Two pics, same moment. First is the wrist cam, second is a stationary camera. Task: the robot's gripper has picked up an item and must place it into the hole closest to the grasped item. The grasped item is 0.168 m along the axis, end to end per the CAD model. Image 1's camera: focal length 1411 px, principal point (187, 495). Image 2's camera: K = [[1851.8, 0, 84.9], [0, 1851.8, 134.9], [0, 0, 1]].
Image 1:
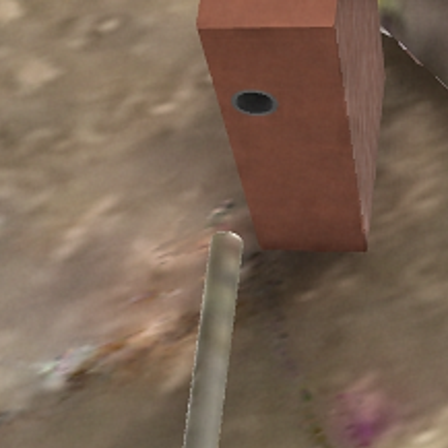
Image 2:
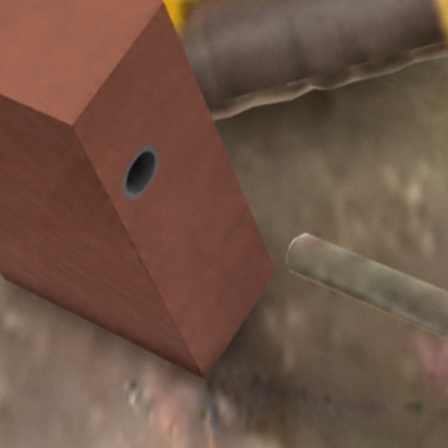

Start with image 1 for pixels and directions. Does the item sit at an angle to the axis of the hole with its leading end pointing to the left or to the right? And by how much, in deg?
1° right
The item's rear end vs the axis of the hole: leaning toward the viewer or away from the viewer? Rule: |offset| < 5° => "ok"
ok
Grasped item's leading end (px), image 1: (227, 237)
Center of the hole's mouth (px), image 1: (254, 102)
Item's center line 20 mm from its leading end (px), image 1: (211, 343)
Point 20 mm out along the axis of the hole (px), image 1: (241, 202)
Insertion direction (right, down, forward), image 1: [0.13, -0.94, 0.31]
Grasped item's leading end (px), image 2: (294, 250)
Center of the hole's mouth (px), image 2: (140, 173)
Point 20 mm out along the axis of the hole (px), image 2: (257, 224)
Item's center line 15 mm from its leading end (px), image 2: (390, 293)
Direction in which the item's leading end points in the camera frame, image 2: [-0.77, -0.34, 0.55]
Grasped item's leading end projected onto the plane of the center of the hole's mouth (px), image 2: (134, 179)
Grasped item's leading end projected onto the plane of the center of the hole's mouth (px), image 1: (246, 101)
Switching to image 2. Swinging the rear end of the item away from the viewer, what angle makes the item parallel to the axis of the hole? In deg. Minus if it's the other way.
1
